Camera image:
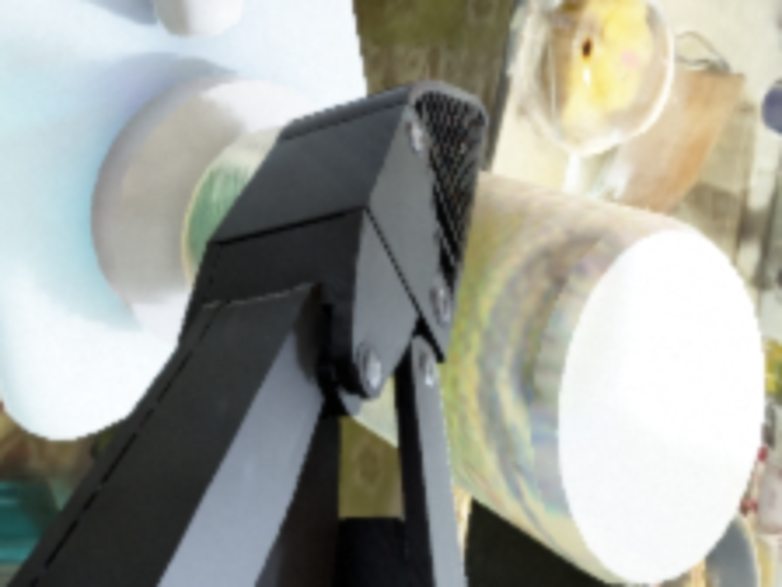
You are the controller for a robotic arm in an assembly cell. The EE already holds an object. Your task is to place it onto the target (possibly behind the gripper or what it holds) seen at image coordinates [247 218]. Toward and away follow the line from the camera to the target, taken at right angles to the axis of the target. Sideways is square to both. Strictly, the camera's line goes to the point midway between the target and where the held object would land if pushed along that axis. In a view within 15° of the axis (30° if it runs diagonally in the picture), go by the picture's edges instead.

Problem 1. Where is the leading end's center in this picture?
(282, 233)

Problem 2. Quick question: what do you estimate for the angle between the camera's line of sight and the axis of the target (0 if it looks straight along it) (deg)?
33 deg

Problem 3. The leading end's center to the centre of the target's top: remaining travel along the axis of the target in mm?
26 mm

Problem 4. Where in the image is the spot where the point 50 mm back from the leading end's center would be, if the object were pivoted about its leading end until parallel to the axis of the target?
(382, 286)

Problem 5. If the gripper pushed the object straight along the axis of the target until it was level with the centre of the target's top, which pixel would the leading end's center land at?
(244, 212)

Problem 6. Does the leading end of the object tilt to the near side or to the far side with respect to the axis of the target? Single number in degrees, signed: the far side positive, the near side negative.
5

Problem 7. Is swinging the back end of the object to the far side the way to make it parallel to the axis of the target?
Yes

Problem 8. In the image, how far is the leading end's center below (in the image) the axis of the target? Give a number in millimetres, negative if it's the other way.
-1

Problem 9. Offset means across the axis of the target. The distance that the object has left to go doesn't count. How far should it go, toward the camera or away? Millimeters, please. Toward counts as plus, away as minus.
-2 mm

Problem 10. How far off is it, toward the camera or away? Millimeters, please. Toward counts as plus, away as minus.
+2 mm

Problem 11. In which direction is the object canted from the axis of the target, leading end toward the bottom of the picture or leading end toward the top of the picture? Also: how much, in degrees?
Down, 2 deg

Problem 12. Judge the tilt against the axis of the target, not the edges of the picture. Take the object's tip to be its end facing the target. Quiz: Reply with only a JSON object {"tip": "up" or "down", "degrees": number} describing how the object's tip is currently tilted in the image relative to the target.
{"tip": "down", "degrees": 2}
